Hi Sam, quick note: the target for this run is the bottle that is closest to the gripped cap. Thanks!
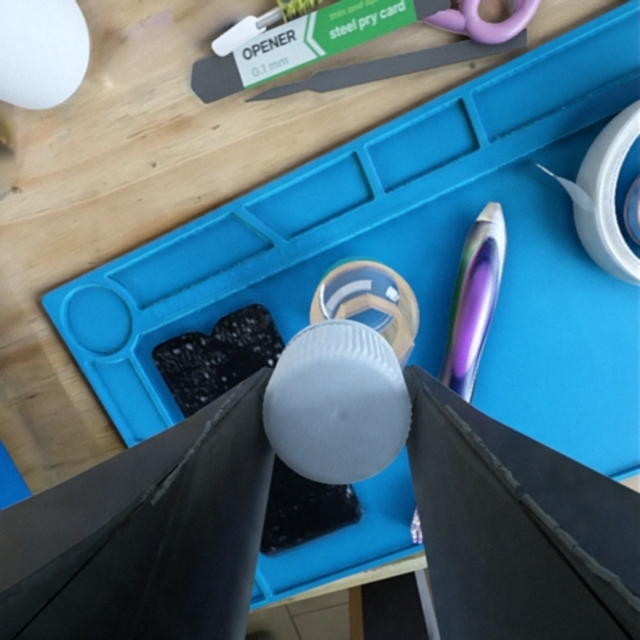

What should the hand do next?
Move the gripped cap 1.05 cm to the right and 0.11 cm nearer to the camera. Then slide it straight on.

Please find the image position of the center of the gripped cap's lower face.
(338, 378)

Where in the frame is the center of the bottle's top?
(371, 344)

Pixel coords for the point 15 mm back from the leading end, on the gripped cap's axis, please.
(336, 403)

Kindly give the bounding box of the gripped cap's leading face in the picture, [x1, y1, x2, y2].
[277, 318, 400, 433]

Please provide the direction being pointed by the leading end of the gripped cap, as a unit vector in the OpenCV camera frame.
[0.06, -0.24, 0.97]

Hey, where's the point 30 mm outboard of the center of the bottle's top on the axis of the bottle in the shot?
(380, 379)

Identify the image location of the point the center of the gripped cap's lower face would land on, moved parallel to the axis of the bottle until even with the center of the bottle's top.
(338, 352)

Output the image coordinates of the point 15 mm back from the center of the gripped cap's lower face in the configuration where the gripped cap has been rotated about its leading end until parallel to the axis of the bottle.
(337, 401)
